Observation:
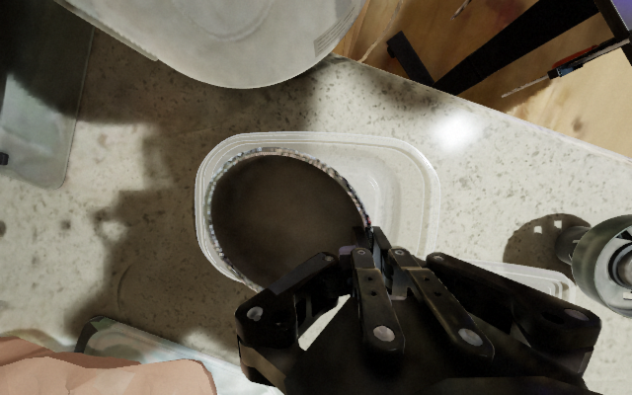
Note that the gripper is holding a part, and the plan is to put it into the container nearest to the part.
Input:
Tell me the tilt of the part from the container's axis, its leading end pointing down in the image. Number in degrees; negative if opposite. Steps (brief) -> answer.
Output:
Leading end at (293,220)
20 mm back along its center line: (284,232)
If it were straight, that would be at (289,226)
The difference has a component of 6.5 px down in the image
At about 1.26 px/mm, that's 6.5 / 1.26 = 5.2 mm
Its tail end leans asin(5.2 / 20) = 15° that way, so its leading end points up in the image
=> -15
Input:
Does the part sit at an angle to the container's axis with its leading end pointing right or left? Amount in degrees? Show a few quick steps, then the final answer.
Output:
Leading end at (293,220)
20 mm back along its center line: (284,232)
If it were straight, that would be at (289,226)
The difference has a component of 5.2 px left
At about 1.29 px/mm, that's 5.2 / 1.29 = 4.0 mm
Its tail end leans asin(4.0 / 20) = 12° that way, so its leading end points right
=> right, 12 degrees
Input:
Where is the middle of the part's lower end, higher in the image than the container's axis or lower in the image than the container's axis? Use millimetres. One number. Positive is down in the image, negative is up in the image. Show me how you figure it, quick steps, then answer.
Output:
Leading end at (293,220), container at (313,215)
Gap along the axis ≈ 32.7 mm
Pushed straight in, it lands at (298,212)
Its miss has a component of 2.4 px up in the image
Scale that way ≈ 0.99 px/mm
Offset = 2.4 / 0.99 = 2.4 mm
=> -2.4
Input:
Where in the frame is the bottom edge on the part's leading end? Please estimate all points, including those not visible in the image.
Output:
(299,272)
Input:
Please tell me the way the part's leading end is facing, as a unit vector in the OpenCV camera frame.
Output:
[0.25, -0.38, 0.89]
